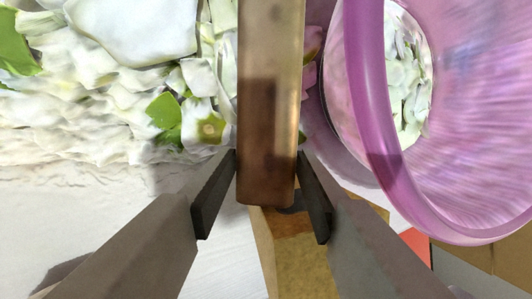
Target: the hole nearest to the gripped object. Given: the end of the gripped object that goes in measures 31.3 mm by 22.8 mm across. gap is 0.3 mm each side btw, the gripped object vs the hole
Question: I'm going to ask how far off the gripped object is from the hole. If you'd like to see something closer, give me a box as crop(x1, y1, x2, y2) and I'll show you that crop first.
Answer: crop(120, 0, 400, 280)
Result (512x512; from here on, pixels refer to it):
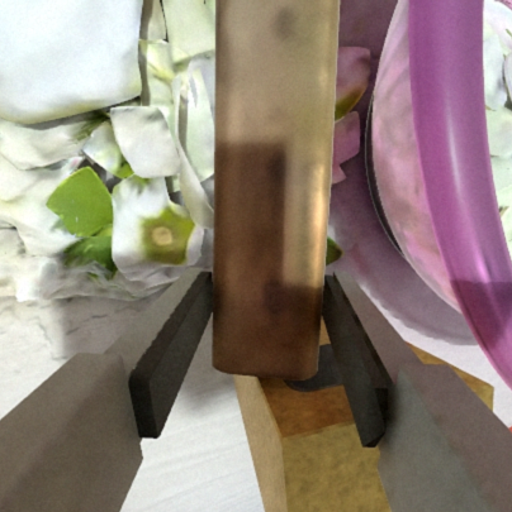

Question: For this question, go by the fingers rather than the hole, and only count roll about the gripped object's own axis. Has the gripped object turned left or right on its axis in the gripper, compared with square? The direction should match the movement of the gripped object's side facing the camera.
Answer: left

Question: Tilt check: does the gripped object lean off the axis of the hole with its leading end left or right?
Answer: left

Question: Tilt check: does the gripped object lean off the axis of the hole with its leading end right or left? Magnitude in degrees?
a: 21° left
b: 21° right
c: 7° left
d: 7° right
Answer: c

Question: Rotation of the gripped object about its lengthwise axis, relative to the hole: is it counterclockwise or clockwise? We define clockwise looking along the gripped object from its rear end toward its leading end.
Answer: clockwise

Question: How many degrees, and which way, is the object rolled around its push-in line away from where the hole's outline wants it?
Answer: 22° clockwise.
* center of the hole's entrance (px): (332, 361)
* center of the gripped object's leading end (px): (266, 361)
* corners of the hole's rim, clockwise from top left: (273, 355), (357, 339), (402, 368), (297, 392)
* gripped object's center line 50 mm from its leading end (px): (271, 198)
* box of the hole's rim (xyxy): [273, 339, 402, 392]
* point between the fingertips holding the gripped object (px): (267, 291)
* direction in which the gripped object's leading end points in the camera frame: [-0.03, 0.99, 0.16]
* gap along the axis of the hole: 1.8 mm
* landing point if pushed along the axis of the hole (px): (266, 366)
